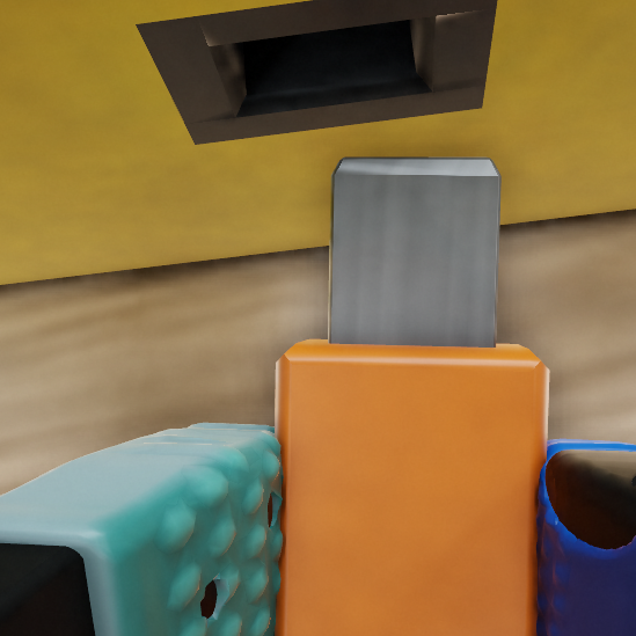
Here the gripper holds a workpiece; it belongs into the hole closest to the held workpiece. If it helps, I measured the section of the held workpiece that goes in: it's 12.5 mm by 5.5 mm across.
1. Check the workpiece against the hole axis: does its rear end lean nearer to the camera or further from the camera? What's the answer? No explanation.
Further

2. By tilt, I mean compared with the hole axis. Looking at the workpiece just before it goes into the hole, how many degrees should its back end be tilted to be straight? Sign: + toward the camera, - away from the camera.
+20°

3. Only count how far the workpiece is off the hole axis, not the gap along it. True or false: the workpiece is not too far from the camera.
False

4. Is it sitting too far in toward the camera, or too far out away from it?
Too far out away from it

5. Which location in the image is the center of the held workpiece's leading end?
[416, 161]

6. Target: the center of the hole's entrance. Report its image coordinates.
[327, 70]

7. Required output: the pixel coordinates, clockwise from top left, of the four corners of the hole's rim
[218, 50], [427, 22], [425, 88], [240, 112]

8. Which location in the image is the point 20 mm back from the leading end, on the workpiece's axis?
[409, 420]

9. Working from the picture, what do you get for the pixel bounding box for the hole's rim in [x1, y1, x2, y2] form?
[218, 22, 427, 112]

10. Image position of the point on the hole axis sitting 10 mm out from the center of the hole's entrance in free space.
[340, 191]

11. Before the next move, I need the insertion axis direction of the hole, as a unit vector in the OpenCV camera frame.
[-0.09, -0.95, 0.30]

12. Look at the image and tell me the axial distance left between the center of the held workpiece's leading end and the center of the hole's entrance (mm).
5.9

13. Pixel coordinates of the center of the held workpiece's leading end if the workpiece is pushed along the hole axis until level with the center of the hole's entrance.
[406, 94]

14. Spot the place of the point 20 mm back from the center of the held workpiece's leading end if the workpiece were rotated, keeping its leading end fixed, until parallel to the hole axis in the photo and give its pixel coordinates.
[450, 416]

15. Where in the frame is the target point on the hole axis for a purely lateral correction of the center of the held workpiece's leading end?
[334, 140]

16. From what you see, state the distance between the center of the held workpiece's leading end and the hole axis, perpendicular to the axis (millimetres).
7.3
